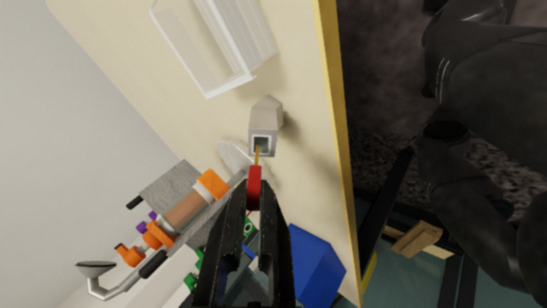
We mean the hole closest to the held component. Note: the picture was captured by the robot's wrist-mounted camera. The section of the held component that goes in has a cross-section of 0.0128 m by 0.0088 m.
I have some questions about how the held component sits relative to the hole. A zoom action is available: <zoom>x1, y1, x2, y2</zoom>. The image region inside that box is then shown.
<zoom>200, 110, 300, 210</zoom>
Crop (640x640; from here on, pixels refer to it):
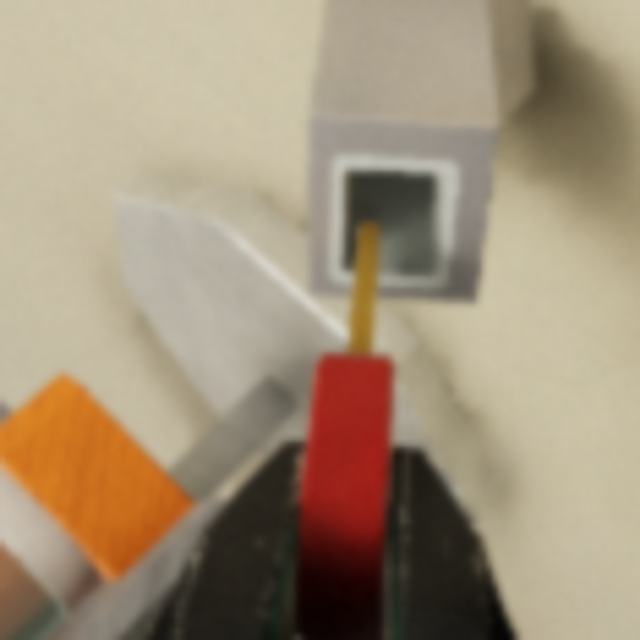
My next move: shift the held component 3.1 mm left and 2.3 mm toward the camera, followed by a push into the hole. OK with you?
No. That move goes the wrong way. Swing the held component's tail end 2° toward the camera, pivoting on its leading end. Move the held component 3.1 mm right and 2.3 mm toward the camera. Then slide it straight in.
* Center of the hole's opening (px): (392, 224)
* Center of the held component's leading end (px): (369, 240)
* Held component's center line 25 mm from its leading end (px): (359, 367)
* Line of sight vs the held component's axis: 40°
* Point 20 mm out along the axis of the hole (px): (388, 317)
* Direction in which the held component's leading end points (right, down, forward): [-0.01, -0.66, 0.75]
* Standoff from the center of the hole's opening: 0.9 mm
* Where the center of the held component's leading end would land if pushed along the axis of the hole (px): (369, 236)
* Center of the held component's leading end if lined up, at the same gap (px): (392, 228)
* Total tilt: 3°
